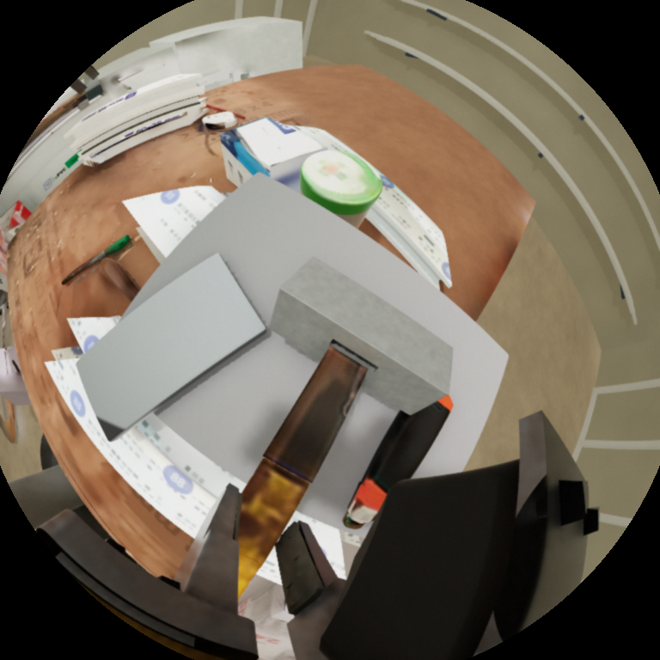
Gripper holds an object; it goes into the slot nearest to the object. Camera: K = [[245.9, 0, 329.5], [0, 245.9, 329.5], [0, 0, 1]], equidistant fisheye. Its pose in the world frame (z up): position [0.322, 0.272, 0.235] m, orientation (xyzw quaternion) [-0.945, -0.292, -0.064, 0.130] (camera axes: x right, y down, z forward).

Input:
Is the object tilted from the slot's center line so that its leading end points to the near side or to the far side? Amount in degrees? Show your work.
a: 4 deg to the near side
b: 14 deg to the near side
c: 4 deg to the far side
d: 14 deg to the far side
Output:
If it were straight, the object would be seen about 52° from end-on
It's seen about 56° from end-on
Its rear end leans 56 - 52 = 4° to the far side, so its leading end points to the near side
Answer: a
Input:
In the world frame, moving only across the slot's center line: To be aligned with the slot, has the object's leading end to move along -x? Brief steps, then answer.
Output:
Move right ≈ 1.7 mm, along [0.97, 0.10, 0.21]
Move to the far side ≈ -1.6 mm, along [0.23, -0.42, -0.88]
x: 1.7 × 0.97 + -1.6 × 0.23 = 1.3 mm
Answer: No
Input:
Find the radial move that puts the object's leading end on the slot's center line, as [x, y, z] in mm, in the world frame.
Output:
[1.3, 0.8, 1.7]
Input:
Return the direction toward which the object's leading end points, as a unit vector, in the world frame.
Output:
[0.00, 0.94, -0.35]
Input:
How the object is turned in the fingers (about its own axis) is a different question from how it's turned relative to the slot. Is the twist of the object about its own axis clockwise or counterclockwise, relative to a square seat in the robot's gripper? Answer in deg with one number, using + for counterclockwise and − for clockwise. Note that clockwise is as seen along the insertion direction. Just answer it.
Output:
9
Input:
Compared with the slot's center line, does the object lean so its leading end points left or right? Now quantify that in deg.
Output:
1 deg right
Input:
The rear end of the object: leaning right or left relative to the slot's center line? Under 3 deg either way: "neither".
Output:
neither
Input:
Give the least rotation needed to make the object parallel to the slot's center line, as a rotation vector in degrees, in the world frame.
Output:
[-5, 0, 0]
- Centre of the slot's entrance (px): [353, 356]
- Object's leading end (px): [349, 357]
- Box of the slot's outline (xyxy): [328, 338, 379, 373]
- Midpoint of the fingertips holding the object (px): [259, 520]
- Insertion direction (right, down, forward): [0.40, -0.63, 0.67]
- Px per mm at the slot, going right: 2.0
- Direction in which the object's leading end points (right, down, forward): [0.43, -0.67, 0.60]
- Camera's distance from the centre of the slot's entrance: 12.5 cm
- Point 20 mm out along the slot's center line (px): [338, 386]
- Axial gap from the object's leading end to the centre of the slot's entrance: 0.8 mm
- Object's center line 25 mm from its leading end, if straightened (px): [329, 396]
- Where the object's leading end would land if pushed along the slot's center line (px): [349, 356]
